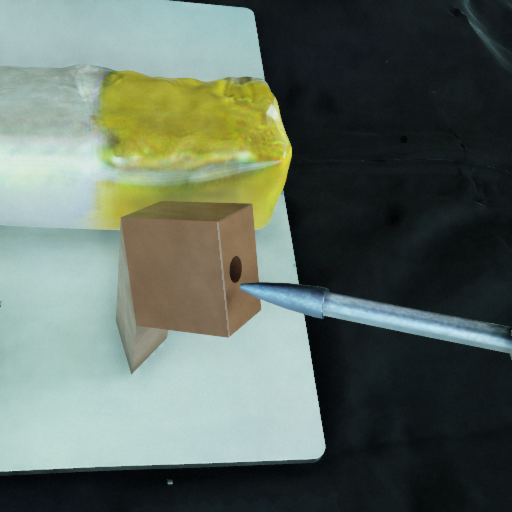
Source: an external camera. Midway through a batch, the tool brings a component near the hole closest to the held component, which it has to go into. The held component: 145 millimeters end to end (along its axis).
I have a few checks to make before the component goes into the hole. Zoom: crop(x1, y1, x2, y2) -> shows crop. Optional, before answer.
crop(180, 220, 330, 370)
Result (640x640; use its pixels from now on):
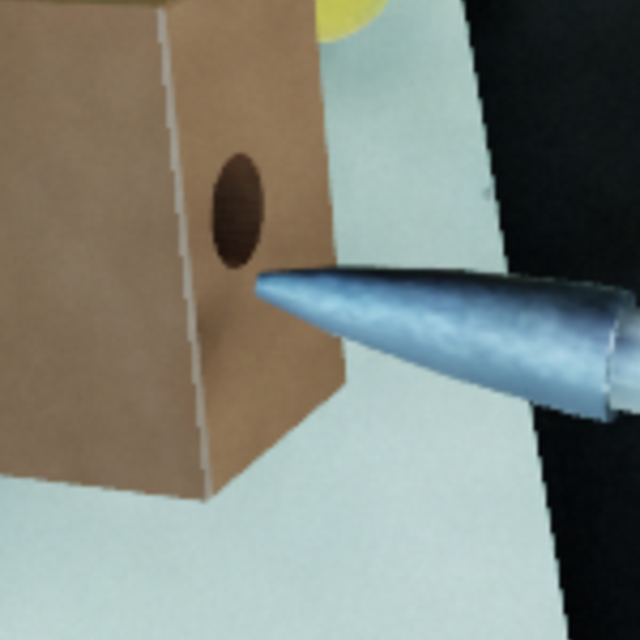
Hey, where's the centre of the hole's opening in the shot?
(237, 211)
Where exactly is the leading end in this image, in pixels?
(259, 284)
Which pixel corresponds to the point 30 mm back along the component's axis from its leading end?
(627, 357)
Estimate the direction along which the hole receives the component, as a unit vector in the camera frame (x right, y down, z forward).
[-0.90, -0.06, 0.44]
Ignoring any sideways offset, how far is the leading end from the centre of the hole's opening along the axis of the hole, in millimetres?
2.8 mm
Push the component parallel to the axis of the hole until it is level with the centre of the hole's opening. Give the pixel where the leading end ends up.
(228, 281)
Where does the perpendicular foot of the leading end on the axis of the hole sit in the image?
(268, 213)
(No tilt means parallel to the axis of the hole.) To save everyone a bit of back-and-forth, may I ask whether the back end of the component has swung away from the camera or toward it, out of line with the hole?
Away
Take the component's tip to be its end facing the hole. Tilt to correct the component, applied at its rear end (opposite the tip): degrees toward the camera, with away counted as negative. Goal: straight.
8°
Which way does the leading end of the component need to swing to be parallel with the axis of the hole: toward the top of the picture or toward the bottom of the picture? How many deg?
down, 6°
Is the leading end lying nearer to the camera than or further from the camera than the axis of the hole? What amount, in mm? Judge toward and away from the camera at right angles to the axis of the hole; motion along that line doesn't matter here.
nearer, 0.6 mm
